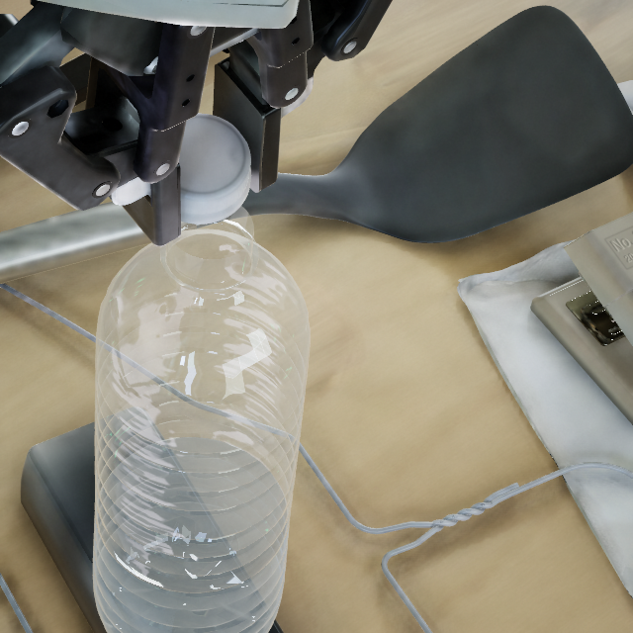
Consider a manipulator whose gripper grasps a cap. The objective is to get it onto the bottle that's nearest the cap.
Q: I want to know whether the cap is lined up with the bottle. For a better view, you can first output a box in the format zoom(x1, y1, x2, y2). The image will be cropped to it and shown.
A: zoom(30, 100, 270, 340)
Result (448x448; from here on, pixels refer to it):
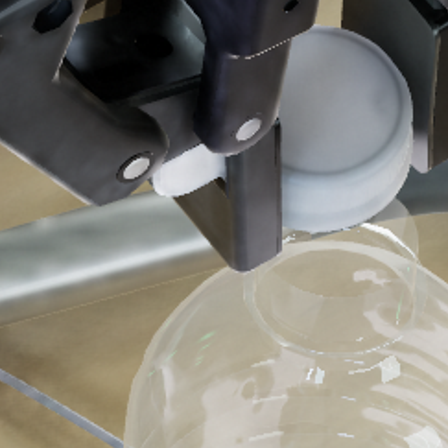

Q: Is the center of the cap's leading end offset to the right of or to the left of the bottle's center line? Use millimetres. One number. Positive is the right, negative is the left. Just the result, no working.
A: -4

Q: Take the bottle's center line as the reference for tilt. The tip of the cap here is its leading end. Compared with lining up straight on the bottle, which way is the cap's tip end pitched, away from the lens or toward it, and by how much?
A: Away from the lens, 13°

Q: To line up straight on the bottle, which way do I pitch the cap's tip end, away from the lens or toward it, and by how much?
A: Toward the lens, 13°

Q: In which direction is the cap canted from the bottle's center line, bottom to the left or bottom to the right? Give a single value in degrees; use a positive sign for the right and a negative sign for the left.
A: -2
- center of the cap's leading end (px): (313, 146)
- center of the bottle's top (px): (334, 280)
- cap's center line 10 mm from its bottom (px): (317, 110)
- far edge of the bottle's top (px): (338, 211)
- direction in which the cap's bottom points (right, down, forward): [-0.10, 0.44, 0.89]
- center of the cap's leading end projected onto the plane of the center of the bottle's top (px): (306, 277)
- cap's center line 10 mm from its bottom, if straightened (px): (315, 97)
